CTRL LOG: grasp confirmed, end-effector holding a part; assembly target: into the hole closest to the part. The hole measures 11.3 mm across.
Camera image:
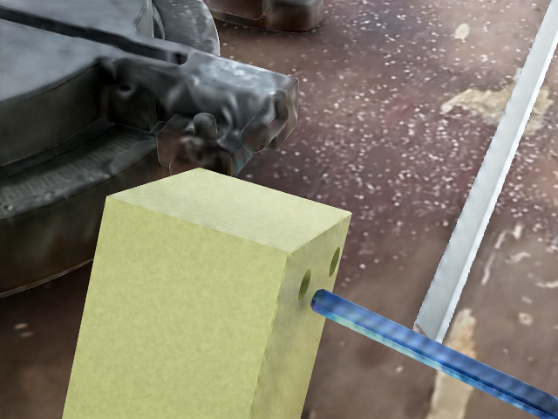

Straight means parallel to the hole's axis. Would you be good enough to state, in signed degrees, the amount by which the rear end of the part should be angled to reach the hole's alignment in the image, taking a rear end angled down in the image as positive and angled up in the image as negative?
-7°
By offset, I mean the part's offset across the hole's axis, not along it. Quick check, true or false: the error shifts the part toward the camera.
False
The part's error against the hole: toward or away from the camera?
Away
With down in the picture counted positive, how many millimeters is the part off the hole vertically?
3.0 mm
